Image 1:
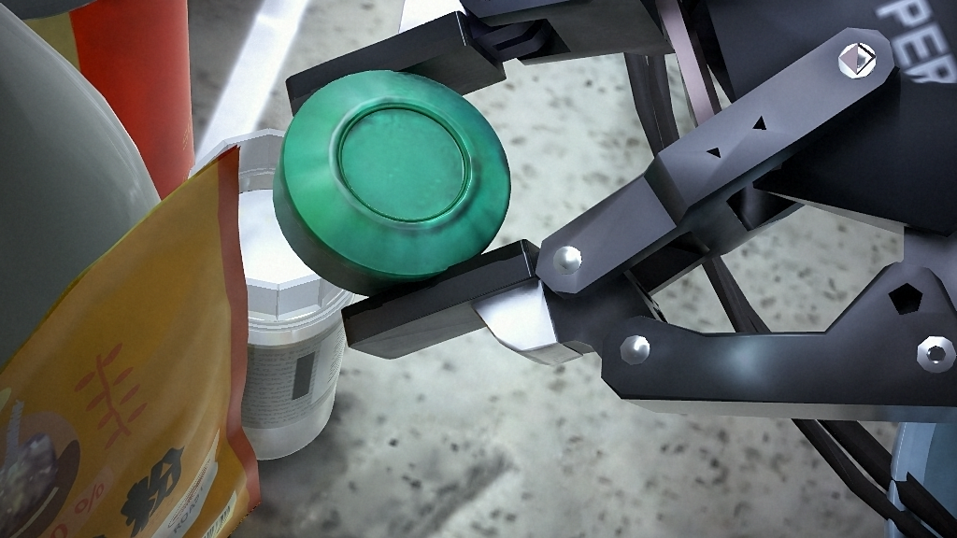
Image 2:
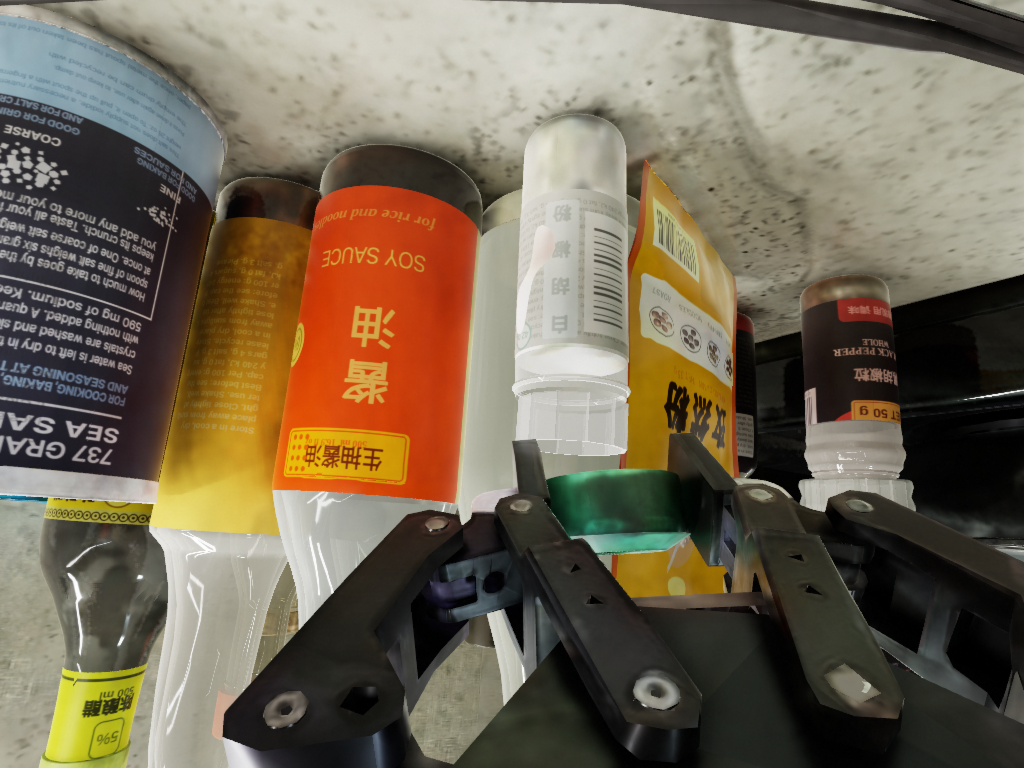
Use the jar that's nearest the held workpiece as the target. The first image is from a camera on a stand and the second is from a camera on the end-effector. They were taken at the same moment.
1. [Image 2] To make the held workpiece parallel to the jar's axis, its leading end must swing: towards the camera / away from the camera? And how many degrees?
4 degrees towards

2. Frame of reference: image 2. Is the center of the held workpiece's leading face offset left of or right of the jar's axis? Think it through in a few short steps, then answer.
Leading end at (606, 481), jar at (570, 448)
Gap along the axis ≈ 11.1 mm
Pushed straight on, it lands at (607, 442)
Its miss has a component of 36.9 px right
Scale that way ≈ 3.3 px/mm
Offset = 36.9 / 3.3 = 11.2 mm
Answer: Right

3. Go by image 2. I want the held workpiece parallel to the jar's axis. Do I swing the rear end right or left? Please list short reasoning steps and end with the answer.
Leading end at (606, 481)
10 mm back along its center line: (609, 517)
If it were straight, that would be at (605, 517)
The difference has a component of 4.2 px right
At about 3.62 px/mm, that's 4.2 / 3.62 = 1.2 mm
Its rear end leans asin(1.2 / 10) = 7° that way, so its leading end points left
Answer: Left

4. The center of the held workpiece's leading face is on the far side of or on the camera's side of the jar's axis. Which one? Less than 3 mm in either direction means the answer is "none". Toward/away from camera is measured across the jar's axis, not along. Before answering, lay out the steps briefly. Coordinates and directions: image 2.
Image 2: leading end at (606, 481), jar at (570, 448)
Image 1: leading end at (380, 201), jar at (273, 206)
Let g be the gap along the axis, d the offset away from image 2's camera, and s the offset to the right in image 2
s ≈ 11.2 mm
In image 2 it looks 8.7 mm out along the axis: 0.99 g + 0.13 d = 8.7
In image 1 it looks 19.9 mm across the axis (right is positive): -0.92 d + 0.38 s = 19.9
Solving: g = 11.0 mm, d = -17.0 mm
Answer: Camera's side
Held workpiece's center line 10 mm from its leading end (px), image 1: (391, 180)
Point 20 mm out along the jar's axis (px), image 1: (276, 154)
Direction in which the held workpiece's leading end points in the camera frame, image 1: [-0.26, 0.36, 0.90]
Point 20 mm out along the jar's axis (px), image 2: (567, 512)
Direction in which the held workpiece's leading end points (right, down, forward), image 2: [-0.04, -0.95, 0.32]
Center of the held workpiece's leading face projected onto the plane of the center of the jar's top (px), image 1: (375, 228)
